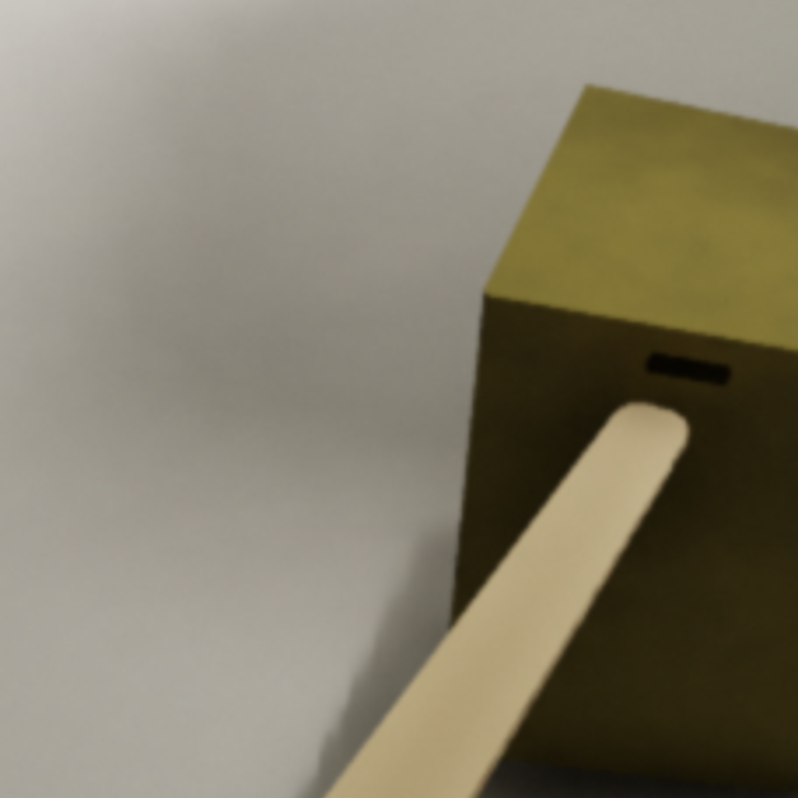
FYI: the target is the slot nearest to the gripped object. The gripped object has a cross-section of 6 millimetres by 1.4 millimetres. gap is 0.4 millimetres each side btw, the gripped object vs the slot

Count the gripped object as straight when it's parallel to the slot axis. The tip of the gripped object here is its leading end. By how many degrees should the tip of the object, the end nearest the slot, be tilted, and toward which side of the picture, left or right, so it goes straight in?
8° to the left

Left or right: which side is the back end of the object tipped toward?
Left

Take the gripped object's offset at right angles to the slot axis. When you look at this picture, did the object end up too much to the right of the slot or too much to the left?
left

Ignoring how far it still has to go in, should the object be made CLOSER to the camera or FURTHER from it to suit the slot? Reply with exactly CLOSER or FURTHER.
CLOSER

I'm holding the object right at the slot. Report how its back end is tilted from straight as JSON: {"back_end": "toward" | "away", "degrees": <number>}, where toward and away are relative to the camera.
{"back_end": "toward", "degrees": 15}
